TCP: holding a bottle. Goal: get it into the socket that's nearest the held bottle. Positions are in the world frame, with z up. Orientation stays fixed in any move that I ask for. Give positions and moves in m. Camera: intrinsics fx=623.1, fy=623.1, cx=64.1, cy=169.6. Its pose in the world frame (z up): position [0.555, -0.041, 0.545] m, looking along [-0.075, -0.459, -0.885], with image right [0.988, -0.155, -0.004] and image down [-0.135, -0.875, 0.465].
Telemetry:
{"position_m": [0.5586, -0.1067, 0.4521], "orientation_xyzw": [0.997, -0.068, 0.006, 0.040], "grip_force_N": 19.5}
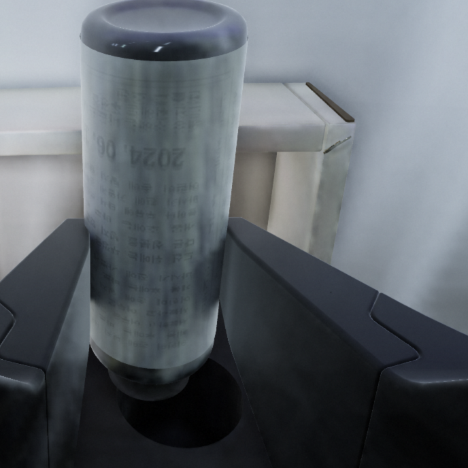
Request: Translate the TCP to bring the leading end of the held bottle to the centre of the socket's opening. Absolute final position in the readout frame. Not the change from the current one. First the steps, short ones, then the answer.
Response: Now at [0.5586, -0.1067, 0.4521]
Move by [0.0053, -0.0074, 0.0007]
x: 0.5586 + 0.0053 = 0.5639
y: -0.1067 - 0.0074 = -0.1141
z: 0.4521 + 0.0007 = 0.4528
So: [0.5639, -0.1141, 0.4528]
